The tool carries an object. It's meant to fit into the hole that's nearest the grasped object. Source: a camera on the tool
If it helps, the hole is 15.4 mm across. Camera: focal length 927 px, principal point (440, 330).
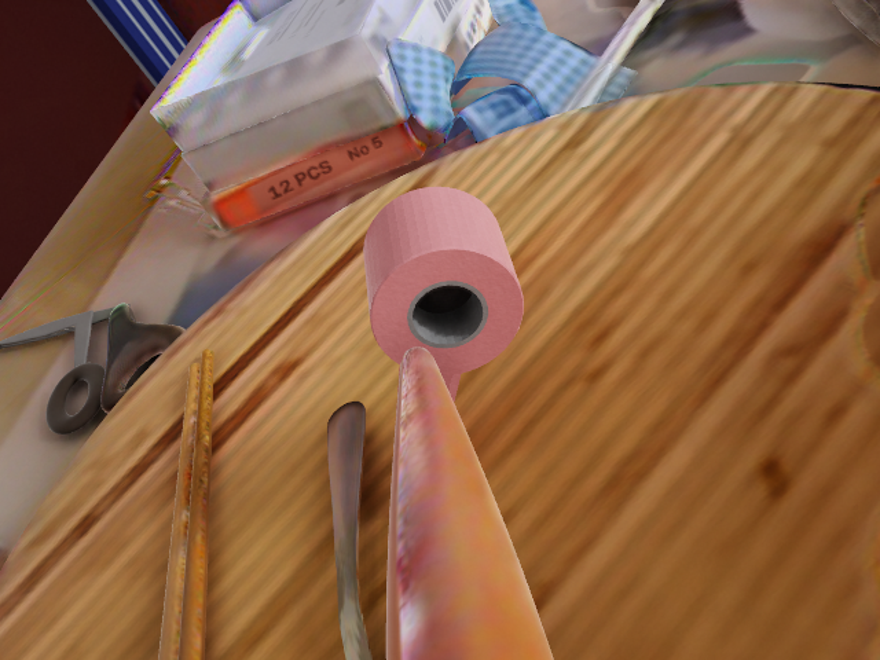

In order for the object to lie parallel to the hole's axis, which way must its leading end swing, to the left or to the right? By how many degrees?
0.0°
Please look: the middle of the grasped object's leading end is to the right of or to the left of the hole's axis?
left
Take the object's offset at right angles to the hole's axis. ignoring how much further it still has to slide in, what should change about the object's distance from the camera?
make it closer
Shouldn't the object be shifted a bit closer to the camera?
Yes
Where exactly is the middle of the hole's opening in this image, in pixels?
(447, 315)
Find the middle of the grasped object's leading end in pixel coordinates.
(416, 353)
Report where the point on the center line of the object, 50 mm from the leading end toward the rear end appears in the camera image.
(445, 533)
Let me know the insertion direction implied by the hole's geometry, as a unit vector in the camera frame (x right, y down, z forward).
[-0.12, -0.57, 0.81]
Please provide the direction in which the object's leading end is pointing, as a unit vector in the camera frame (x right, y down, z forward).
[-0.12, -0.57, 0.82]
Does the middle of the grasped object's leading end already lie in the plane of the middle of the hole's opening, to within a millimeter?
no
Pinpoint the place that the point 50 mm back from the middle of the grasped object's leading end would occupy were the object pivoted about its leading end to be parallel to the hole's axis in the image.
(445, 534)
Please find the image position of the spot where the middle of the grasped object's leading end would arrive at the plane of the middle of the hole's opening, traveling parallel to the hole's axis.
(411, 326)
